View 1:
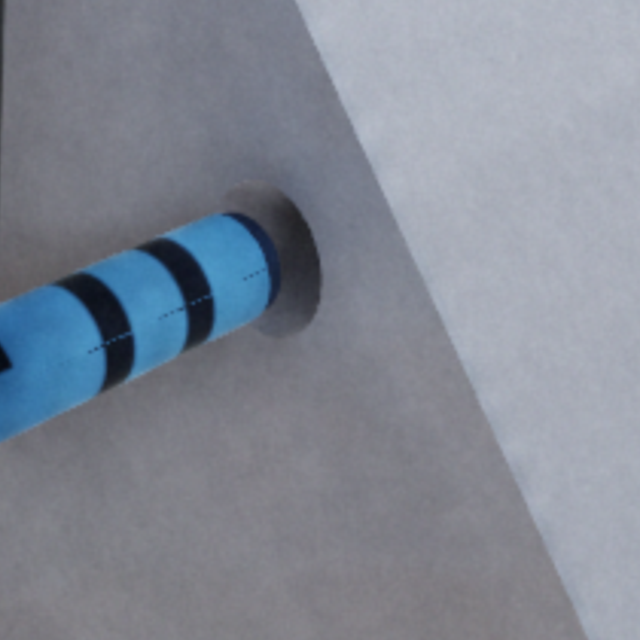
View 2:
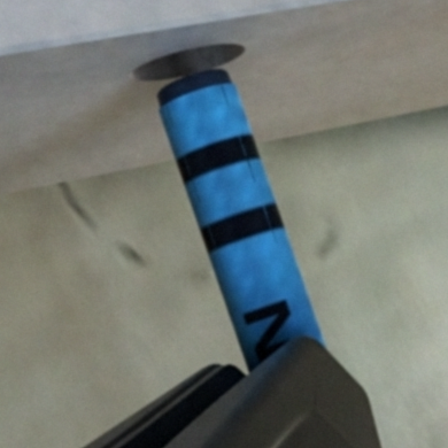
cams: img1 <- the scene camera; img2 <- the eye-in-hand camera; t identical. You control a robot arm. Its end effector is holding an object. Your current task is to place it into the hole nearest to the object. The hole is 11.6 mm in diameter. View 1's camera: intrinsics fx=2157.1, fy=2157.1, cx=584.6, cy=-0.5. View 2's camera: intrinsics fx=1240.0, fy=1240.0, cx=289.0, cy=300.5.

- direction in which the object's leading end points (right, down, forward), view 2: [-0.33, -0.94, 0.01]
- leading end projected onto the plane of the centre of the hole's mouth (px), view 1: [267, 253]
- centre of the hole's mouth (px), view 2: [187, 63]
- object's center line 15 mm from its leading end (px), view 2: [241, 227]

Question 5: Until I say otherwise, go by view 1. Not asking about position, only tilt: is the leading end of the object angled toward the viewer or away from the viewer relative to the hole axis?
away
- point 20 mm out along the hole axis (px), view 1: [27, 341]
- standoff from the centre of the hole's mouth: 1.9 mm
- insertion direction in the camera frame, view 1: [0.65, -0.17, 0.74]
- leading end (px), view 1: [247, 260]
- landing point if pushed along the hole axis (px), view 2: [186, 62]
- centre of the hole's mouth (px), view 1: [265, 259]
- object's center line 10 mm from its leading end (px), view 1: [139, 309]

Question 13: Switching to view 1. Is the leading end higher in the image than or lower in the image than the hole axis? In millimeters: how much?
0.4 mm higher

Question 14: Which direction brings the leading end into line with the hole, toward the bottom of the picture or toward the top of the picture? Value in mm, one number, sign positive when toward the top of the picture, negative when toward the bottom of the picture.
-0.4
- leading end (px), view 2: [191, 81]
